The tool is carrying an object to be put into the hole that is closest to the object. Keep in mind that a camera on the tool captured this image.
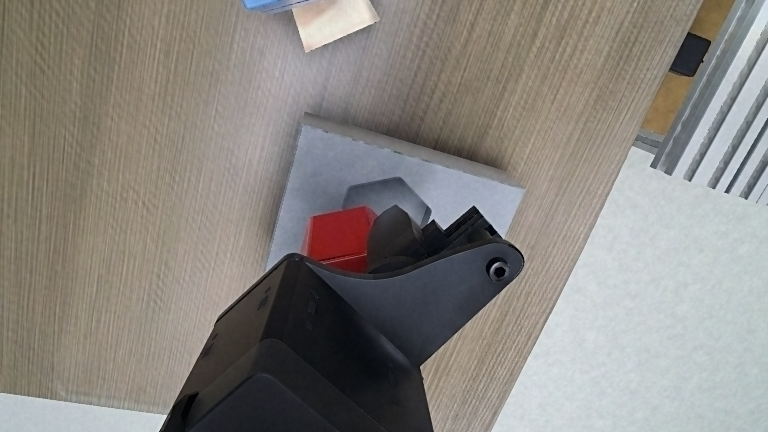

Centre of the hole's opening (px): x=383, y=222
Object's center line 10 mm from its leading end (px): x=351, y=266
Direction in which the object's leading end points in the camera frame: [-0.11, -0.37, 0.92]
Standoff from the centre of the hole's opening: 24.9 mm
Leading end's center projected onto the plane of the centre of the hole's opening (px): x=348, y=230
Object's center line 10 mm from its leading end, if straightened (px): x=351, y=266
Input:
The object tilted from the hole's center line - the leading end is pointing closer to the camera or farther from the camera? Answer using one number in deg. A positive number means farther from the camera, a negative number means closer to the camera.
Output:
0
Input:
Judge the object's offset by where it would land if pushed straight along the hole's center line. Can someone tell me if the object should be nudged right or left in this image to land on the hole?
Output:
It should be nudged right.
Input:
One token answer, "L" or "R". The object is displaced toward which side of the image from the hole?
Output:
L
